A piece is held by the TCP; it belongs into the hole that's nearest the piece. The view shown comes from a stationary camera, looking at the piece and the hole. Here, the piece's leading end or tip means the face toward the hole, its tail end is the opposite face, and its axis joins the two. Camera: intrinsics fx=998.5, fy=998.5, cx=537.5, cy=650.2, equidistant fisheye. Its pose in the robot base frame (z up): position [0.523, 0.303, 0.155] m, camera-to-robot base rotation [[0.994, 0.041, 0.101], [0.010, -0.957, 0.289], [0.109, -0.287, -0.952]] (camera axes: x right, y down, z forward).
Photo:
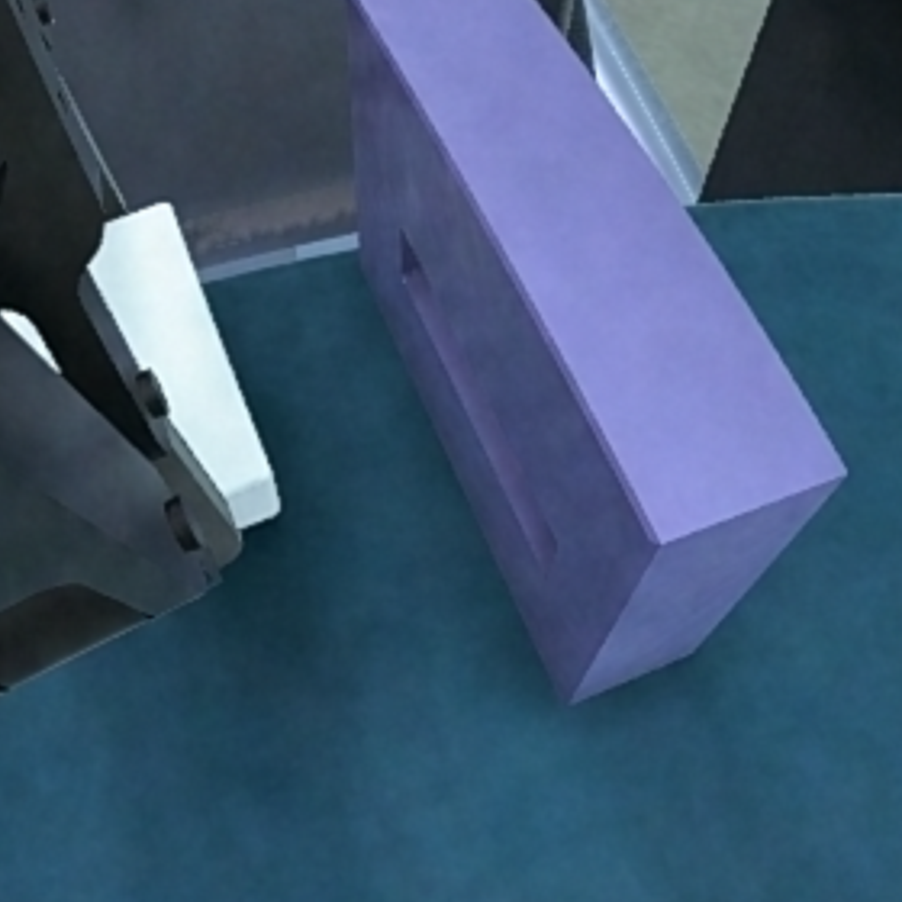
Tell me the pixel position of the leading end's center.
(220,344)

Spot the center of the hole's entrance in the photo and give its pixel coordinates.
(470,393)

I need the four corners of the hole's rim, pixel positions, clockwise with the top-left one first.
(400,225), (558,545), (546,580), (401,276)

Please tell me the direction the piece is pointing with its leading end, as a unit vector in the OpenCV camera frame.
[0.90, -0.37, 0.24]

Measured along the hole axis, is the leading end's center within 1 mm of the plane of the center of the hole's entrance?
no

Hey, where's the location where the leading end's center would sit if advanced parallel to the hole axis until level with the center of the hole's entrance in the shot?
(411,280)

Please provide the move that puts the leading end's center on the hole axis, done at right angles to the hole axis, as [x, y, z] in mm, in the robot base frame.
[9.9, -21.5, 1.8]

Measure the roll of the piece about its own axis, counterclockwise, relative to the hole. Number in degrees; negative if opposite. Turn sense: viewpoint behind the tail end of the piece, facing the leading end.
1

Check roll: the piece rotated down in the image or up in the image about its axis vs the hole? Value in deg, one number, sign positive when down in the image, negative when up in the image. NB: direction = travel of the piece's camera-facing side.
-1

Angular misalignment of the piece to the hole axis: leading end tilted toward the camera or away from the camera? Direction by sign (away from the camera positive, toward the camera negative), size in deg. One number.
2

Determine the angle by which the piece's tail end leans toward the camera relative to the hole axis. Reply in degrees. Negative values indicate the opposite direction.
2

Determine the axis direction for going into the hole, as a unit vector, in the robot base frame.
[0.91, 0.42, 0.00]

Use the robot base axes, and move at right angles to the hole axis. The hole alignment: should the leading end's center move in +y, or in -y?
-y

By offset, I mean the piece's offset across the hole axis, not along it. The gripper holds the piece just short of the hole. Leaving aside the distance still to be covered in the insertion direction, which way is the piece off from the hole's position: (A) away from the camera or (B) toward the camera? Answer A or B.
A

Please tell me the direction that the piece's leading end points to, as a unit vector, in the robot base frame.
[0.90, 0.44, -0.02]
